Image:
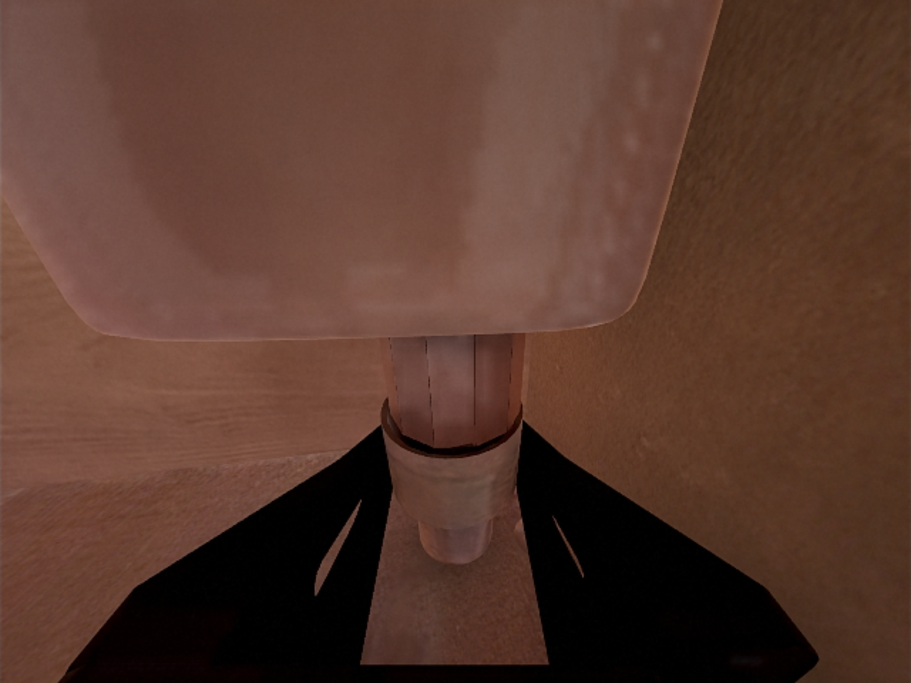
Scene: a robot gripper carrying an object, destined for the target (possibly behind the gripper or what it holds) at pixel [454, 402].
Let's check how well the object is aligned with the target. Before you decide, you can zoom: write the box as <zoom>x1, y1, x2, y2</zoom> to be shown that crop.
<zoom>320, 270, 630, 580</zoom>
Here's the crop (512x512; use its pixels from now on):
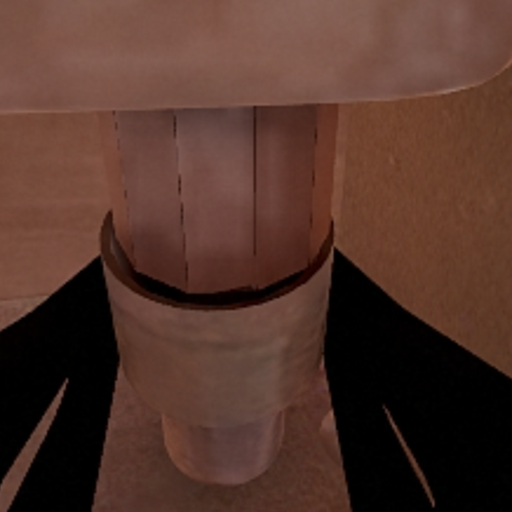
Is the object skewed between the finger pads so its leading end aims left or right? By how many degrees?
0 degrees
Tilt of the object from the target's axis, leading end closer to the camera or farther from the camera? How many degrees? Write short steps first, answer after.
Leading end at [217, 220]
50 mm back along its center line: [222, 382]
If it were straight, that would be at [224, 390]
The difference has a component of 8.0 px farther from the camera
At about 3.84 px/mm, that's 8.0 / 3.84 = 2.1 mm
Its tail end leans asin(2.1 / 50) = 2° that way, so its leading end points closer to the camera
Answer: closer, 2 degrees
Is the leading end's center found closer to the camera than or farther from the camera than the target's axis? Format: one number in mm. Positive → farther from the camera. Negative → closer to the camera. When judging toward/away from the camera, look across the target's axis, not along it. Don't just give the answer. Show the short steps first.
Leading end at [217, 220], target at [222, 217]
Gap along the axis ≈ 2.0 mm
Pushed straight on, it lands at [216, 211]
Its miss has a component of 5.6 px farther from the camera
Scale that way ≈ 3.15 px/mm
Offset = 5.6 / 3.15 = 1.8 mm
Answer: 1.8
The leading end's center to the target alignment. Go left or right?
right
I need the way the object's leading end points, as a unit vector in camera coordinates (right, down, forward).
[-0.02, -0.89, -0.46]
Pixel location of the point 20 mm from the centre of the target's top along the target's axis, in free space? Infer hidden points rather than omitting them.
[225, 295]
